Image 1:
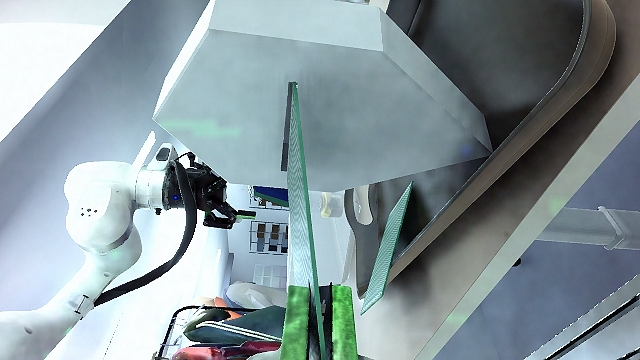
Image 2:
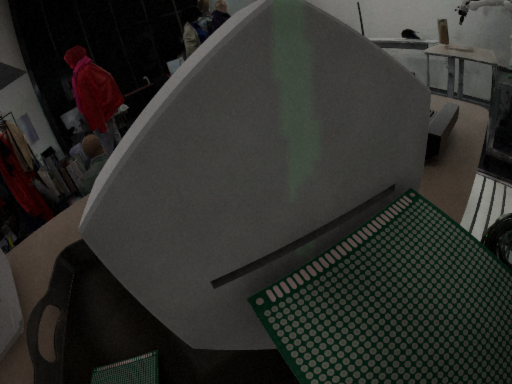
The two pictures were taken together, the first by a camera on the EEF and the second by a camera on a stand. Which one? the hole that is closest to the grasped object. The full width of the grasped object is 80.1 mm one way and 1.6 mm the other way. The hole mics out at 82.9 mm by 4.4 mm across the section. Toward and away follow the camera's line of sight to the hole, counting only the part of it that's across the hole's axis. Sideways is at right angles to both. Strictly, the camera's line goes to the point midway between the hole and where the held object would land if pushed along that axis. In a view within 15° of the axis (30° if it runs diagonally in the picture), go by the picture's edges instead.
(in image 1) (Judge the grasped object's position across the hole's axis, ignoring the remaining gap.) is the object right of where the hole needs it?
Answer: yes
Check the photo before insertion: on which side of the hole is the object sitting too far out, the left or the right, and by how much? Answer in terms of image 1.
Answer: The right, 2 mm
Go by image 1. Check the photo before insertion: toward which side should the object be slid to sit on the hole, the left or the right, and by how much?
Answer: The left, 2 mm
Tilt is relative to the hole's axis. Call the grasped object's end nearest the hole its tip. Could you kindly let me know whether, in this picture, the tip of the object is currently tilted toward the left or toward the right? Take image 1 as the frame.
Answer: The tip is tilted toward the left.
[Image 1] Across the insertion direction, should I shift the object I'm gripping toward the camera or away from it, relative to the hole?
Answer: I should shift it away from the camera.
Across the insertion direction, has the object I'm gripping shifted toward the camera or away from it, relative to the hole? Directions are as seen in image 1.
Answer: It has shifted toward the camera.
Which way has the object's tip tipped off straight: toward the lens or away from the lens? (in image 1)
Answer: Away from the lens, by 3°.
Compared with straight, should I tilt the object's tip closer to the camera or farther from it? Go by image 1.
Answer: Closer to the camera.
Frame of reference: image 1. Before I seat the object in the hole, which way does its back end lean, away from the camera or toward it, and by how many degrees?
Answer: Toward the camera, by 3 degrees.
